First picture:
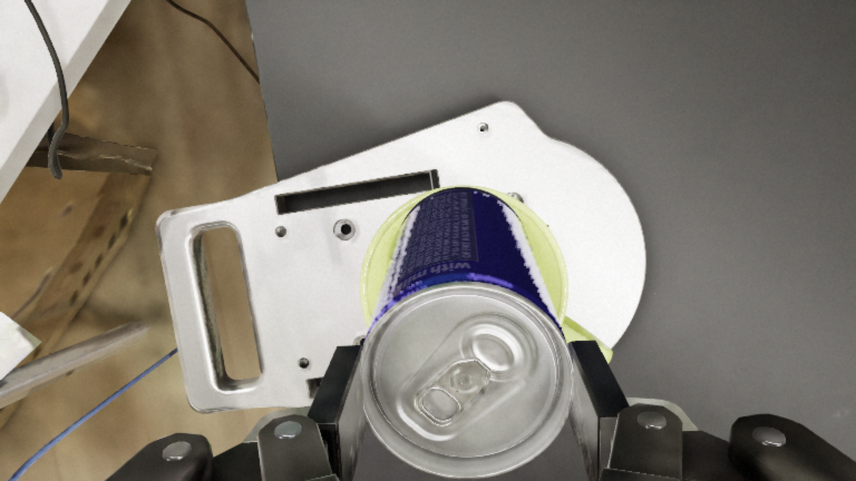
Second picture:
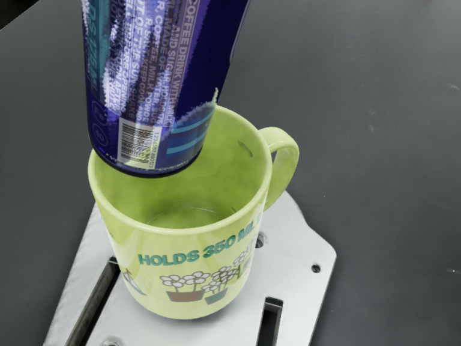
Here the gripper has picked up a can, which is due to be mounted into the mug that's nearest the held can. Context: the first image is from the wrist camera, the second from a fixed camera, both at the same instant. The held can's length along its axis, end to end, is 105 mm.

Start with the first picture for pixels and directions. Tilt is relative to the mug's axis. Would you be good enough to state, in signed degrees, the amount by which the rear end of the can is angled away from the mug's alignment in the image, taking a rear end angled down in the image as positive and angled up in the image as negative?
+13°

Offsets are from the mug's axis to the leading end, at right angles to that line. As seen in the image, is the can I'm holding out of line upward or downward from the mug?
upward

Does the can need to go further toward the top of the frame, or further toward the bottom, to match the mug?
Further toward the bottom

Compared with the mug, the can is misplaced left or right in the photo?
Left

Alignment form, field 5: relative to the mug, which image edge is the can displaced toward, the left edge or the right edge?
Left edge

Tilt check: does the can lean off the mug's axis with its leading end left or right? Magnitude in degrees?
right, 1°

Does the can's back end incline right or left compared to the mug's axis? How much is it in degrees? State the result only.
left, 1°
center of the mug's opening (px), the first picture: [463, 290]
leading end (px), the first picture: [461, 251]
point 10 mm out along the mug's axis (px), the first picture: [464, 293]
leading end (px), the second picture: [147, 131]
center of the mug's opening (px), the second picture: [182, 156]
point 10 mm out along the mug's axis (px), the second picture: [181, 141]
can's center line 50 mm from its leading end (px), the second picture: [160, 42]
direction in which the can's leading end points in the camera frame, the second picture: [-0.26, 0.55, 0.79]
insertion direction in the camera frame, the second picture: [-0.06, 0.66, 0.75]
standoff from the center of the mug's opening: 9.6 mm
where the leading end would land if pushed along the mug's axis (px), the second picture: [150, 146]
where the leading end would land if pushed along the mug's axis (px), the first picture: [461, 249]

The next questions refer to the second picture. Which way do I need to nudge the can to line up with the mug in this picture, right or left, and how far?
Right, 14.7 mm

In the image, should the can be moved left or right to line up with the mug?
Right
